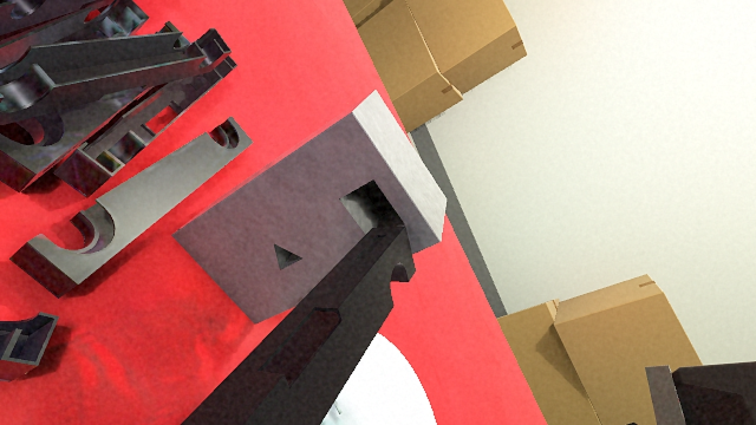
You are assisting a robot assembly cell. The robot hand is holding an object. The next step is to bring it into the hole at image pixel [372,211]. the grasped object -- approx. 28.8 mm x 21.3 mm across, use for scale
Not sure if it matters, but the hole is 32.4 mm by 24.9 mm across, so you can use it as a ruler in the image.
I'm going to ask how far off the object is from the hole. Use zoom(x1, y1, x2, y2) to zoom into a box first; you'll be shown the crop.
zoom(250, 95, 580, 425)
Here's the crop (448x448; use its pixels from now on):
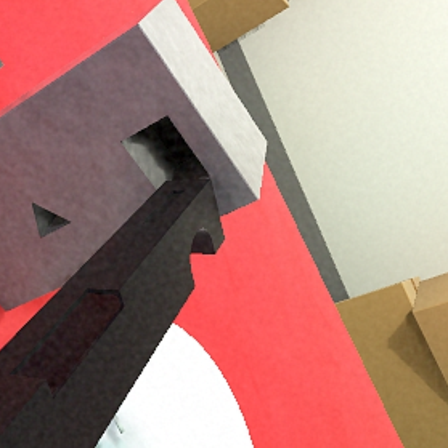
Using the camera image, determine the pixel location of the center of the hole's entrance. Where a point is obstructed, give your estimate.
[165, 159]
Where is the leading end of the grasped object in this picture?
[195, 209]
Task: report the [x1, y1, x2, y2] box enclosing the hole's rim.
[120, 115, 210, 199]
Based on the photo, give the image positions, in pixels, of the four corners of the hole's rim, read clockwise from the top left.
[120, 141], [167, 115], [210, 176], [163, 199]
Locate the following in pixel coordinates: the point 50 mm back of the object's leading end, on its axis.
[143, 275]
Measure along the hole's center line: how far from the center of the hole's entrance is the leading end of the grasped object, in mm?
5 mm
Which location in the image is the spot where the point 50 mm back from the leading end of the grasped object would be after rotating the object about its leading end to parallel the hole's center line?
[170, 288]
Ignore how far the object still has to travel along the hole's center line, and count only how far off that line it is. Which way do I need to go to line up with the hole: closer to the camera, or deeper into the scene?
Closer to the camera.
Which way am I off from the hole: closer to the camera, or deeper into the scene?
Deeper into the scene.
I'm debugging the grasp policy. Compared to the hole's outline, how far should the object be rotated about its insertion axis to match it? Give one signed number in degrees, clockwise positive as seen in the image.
-19°
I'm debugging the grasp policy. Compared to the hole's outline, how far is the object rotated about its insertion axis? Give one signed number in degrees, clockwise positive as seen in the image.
19°
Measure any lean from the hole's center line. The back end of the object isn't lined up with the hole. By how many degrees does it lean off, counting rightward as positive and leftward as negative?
-12°
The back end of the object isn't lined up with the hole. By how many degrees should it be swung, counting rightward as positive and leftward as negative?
+12°
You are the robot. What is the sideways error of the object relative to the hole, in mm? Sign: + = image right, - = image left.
+20 mm
